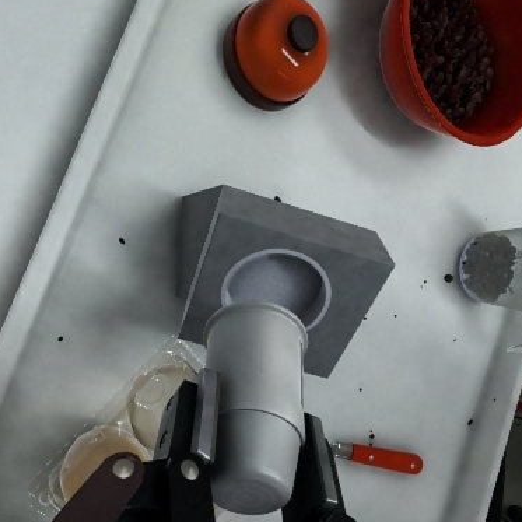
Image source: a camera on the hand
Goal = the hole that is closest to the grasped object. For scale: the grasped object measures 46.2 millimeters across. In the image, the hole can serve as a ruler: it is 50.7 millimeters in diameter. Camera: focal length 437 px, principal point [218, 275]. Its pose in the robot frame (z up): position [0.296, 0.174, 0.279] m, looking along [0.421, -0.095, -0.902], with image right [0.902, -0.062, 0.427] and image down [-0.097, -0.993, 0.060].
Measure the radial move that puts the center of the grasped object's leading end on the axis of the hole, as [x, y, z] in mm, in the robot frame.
[9.3, -0.3, 5.4]

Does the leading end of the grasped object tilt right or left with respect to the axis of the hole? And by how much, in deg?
right, 3 degrees

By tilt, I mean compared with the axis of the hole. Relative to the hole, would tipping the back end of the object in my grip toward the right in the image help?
Yes

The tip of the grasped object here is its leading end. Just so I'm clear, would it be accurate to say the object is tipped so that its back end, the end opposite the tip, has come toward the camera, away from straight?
No

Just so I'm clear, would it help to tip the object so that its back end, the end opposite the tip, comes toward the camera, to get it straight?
Yes

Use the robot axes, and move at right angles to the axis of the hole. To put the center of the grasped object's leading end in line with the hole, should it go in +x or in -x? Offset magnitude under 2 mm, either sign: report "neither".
+x

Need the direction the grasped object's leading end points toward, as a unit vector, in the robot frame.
[0.49, 0.51, -0.71]
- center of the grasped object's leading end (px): [255, 338]
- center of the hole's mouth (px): [275, 297]
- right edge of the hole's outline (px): [326, 294]
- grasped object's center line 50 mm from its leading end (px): [249, 438]
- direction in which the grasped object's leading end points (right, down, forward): [0.11, -0.59, 0.80]
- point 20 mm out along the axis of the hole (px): [277, 321]
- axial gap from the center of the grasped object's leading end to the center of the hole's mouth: 33 mm
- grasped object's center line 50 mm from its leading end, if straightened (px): [256, 430]
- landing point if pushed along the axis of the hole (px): [254, 297]
